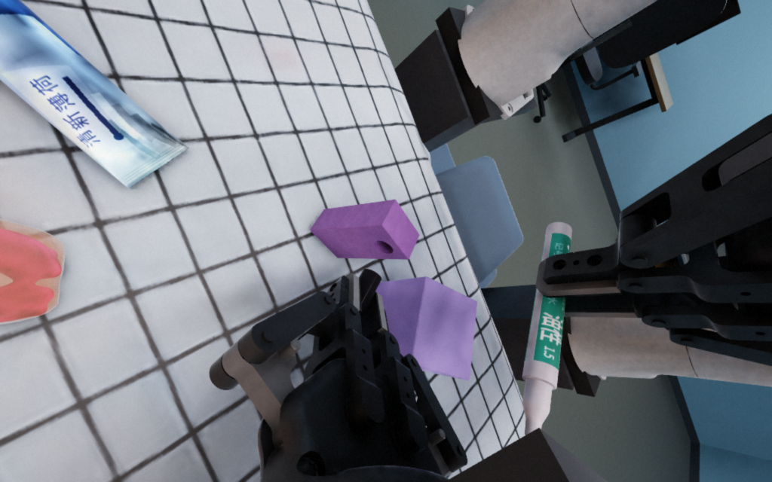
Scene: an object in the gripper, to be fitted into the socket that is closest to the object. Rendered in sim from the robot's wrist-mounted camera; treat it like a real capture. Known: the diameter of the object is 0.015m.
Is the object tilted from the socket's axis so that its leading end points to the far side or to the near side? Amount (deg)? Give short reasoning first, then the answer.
If it were straight, the object would be seen about 67° from end-on
It's seen about 67° from end-on
Its tail end leans 67 - 67 = 0°
So: 0°
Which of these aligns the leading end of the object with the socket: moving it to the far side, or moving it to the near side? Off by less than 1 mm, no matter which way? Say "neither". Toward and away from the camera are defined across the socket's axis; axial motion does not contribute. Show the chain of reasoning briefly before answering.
Leading end at (372, 274), socket at (383, 247)
Gap along the axis ≈ 26.2 mm
Pushed straight in, it lands at (386, 245)
Its miss has a component of 2.9 px to the near side
Scale that way ≈ 0.64 px/mm
Offset = 2.9 / 0.64 = 4.5 mm
So: Far side
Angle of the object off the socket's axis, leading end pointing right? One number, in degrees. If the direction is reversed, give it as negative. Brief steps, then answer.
Leading end at (372, 274)
10 mm back along its center line: (365, 286)
If it were straight, that would be at (366, 286)
The difference has a component of 0.3 px left
At about 1.46 px/mm, that's 0.3 / 1.46 = 0.2 mm
Its tail end leans asin(0.2 / 10) = 1° that way, so its leading end points right
So: 1
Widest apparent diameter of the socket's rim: 21 px
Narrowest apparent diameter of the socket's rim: 10 px
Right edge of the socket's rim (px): (392, 251)
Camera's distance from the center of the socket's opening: 22.8 cm
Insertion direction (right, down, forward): [0.39, -0.77, 0.50]
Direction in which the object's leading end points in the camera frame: [0.41, -0.77, 0.49]
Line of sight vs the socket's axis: 61°
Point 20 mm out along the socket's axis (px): (372, 268)
